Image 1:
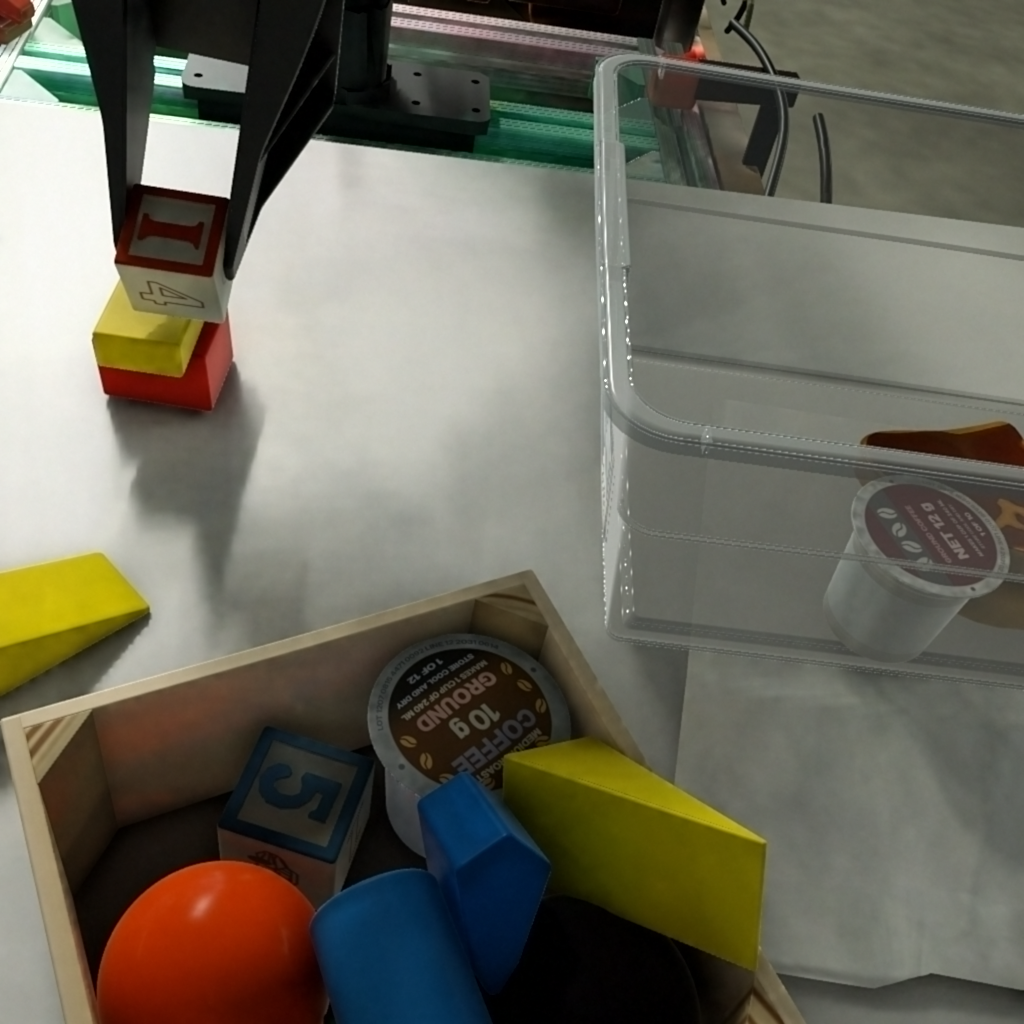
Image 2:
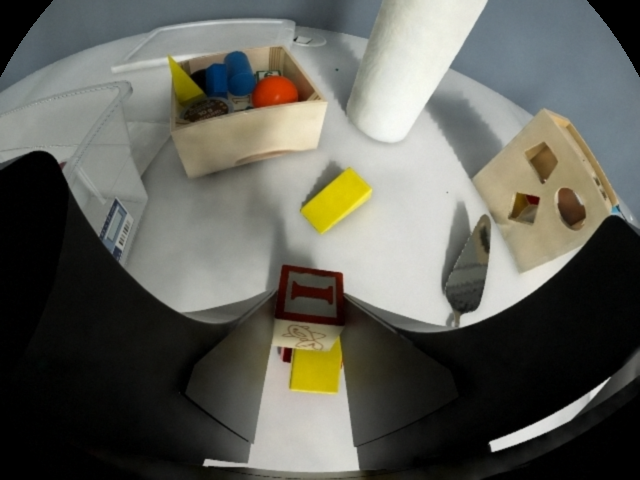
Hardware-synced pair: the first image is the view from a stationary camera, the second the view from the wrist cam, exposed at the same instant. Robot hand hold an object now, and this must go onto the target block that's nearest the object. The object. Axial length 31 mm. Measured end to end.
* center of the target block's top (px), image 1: (160, 284)
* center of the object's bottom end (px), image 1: (187, 279)
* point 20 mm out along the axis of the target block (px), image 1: (155, 234)
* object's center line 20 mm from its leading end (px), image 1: (178, 246)
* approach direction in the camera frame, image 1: [-0.15, 0.67, 0.73]
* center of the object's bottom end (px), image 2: (302, 324)
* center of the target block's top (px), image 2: (319, 343)
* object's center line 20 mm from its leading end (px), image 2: (308, 306)
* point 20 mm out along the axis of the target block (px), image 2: (326, 344)
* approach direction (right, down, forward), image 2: [-0.18, 0.38, 0.91]
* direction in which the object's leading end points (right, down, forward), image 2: [-0.19, 0.71, 0.68]
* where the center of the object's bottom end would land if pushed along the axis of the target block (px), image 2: (300, 325)
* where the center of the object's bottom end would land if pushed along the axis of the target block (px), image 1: (189, 306)
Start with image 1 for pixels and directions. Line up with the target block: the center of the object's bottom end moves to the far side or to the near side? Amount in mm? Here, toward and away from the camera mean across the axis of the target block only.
12.8 mm to the far side
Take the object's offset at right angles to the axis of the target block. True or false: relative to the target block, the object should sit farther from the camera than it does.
True
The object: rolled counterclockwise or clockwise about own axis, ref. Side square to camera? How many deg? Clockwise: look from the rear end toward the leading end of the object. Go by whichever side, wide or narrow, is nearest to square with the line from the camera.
24 degrees clockwise
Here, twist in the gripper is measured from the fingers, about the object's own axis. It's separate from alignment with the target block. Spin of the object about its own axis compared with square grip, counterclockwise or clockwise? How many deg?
1 degree clockwise
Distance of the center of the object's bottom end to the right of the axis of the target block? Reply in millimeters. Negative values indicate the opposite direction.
+9.0
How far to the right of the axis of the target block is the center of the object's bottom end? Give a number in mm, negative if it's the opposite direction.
+9.0
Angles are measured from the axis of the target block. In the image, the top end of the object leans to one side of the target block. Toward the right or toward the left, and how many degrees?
Toward the left, 6°
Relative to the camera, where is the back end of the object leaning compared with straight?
Toward the camera
